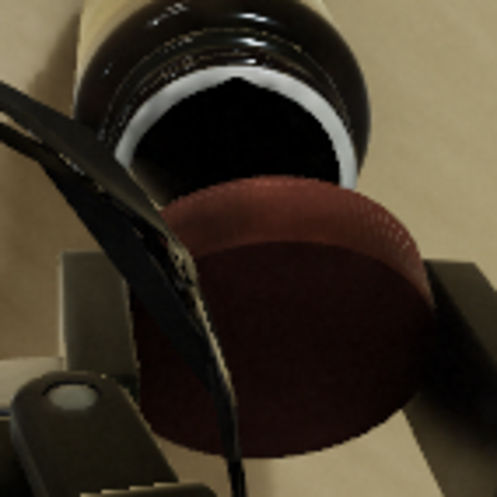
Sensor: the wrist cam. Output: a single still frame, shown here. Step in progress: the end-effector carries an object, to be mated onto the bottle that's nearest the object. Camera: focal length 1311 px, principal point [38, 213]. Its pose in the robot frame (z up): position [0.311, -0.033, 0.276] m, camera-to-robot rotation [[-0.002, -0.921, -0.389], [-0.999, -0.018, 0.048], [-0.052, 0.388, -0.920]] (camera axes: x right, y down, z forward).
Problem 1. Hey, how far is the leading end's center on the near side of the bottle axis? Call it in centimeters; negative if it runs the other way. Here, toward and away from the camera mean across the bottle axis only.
-0.67
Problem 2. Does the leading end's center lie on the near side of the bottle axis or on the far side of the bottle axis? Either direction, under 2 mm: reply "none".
far side
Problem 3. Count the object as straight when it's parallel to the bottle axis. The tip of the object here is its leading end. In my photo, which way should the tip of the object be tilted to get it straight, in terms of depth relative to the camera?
Away from the camera
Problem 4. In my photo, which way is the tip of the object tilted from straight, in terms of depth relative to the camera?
Toward the camera
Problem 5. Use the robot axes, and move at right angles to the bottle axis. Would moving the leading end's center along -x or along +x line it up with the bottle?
+x
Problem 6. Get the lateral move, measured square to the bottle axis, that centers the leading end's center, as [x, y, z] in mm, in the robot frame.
[6.4, 2.0, 0.0]
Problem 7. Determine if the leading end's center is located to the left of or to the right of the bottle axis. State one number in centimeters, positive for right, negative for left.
0.03
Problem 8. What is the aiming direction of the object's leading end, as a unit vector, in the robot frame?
[0.33, 0.03, -0.94]
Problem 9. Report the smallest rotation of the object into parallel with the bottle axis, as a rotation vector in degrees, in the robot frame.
[-2, 19, 0]
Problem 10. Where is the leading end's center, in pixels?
[261, 296]
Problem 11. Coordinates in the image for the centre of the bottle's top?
[232, 184]
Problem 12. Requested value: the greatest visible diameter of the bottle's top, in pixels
246
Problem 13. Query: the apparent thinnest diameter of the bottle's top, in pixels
225
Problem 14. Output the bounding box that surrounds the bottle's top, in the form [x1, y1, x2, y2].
[110, 69, 354, 294]
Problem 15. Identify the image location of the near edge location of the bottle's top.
[206, 69]
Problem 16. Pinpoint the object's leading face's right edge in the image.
[423, 268]
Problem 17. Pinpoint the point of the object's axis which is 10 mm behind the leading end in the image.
[270, 355]
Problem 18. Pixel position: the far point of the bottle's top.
[257, 292]
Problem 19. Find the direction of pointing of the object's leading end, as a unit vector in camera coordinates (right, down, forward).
[0.02, -0.67, 0.74]
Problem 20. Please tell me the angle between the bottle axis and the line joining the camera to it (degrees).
22
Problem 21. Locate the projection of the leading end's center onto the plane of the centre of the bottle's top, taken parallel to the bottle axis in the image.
[244, 225]
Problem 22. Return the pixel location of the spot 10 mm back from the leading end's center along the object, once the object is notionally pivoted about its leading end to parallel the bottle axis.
[269, 333]
